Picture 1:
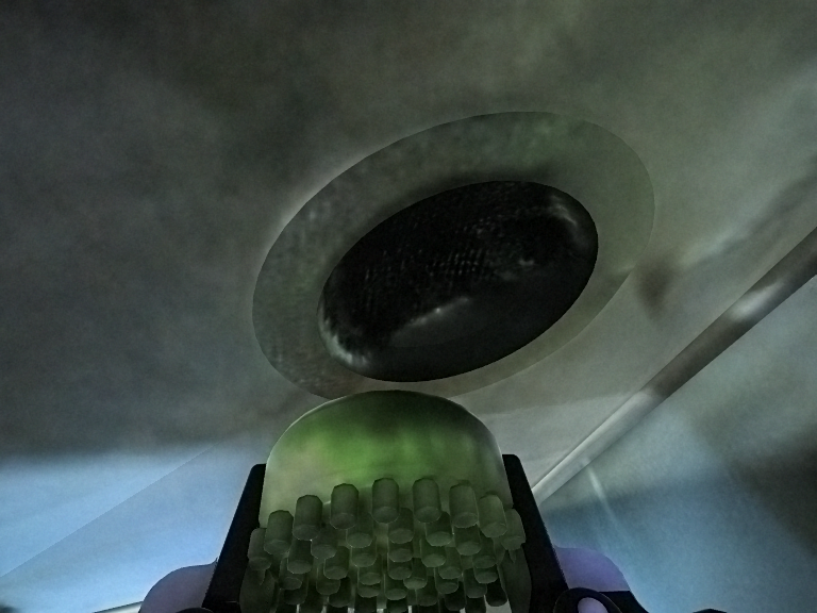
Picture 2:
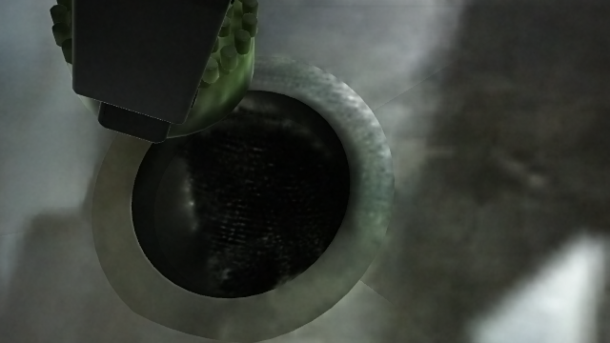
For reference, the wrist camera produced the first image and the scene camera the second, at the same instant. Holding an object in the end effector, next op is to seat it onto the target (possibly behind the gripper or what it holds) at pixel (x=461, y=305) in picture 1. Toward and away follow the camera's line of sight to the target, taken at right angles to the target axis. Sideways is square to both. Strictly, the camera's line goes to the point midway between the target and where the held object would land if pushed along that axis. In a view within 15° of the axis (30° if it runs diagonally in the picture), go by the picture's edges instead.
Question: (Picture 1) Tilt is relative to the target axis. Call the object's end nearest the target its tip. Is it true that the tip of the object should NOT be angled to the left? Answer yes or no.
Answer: no
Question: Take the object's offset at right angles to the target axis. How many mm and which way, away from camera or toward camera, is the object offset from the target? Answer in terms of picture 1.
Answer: 15.7 mm away from the camera.
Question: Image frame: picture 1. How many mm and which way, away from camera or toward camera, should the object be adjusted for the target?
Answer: 15.7 mm toward the camera.
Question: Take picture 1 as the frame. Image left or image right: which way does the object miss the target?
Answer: Image left
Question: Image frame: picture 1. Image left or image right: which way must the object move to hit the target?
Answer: Image right
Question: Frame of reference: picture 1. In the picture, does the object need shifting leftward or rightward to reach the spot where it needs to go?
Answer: It needs shifting rightward.
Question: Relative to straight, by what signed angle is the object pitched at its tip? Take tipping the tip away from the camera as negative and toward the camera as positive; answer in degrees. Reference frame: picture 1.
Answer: -15°
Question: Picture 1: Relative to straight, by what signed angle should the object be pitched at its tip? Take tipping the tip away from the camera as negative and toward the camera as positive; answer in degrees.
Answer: +15°
